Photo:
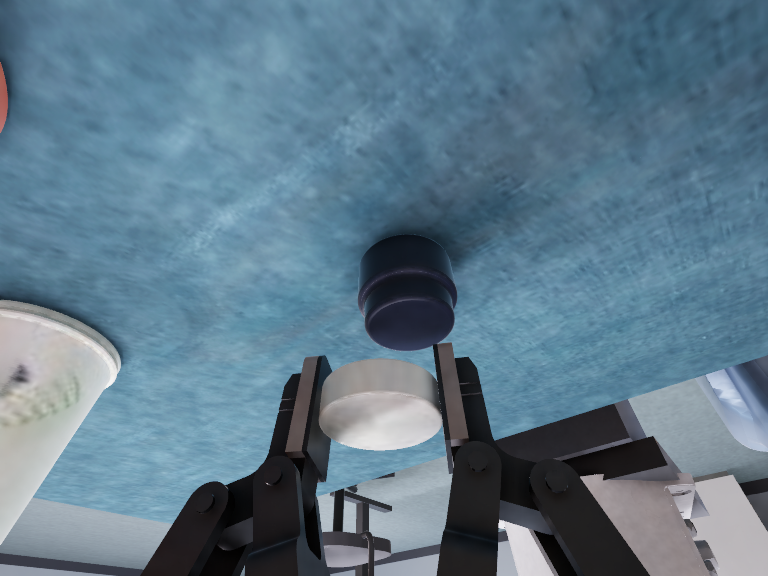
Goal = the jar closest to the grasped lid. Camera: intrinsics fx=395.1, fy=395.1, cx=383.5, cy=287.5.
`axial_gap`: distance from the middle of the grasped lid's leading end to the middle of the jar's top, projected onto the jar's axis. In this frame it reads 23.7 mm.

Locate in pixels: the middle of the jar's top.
(410,327)

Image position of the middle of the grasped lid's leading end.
(380,390)

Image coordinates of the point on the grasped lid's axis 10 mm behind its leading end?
(380,418)

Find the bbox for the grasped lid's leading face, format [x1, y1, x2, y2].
[322, 357, 438, 418]

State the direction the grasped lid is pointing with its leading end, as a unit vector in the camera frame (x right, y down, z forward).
[-0.01, -0.71, 0.71]

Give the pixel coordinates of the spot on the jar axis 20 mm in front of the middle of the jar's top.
(414,373)

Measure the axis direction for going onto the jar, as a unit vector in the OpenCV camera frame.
[-0.03, -0.72, 0.69]

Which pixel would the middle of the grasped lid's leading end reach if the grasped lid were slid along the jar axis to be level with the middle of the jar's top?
(379,335)

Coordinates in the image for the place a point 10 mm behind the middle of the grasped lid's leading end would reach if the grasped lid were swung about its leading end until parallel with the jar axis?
(381,418)

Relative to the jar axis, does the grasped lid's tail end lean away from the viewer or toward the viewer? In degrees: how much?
1° toward

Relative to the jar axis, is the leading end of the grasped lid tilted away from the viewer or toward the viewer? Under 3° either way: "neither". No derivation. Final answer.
neither

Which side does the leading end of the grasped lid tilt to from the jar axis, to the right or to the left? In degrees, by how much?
1° right

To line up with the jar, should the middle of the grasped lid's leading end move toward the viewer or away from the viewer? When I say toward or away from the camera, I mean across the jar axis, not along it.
Toward

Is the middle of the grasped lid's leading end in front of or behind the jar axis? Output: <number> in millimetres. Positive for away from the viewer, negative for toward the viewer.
4.0
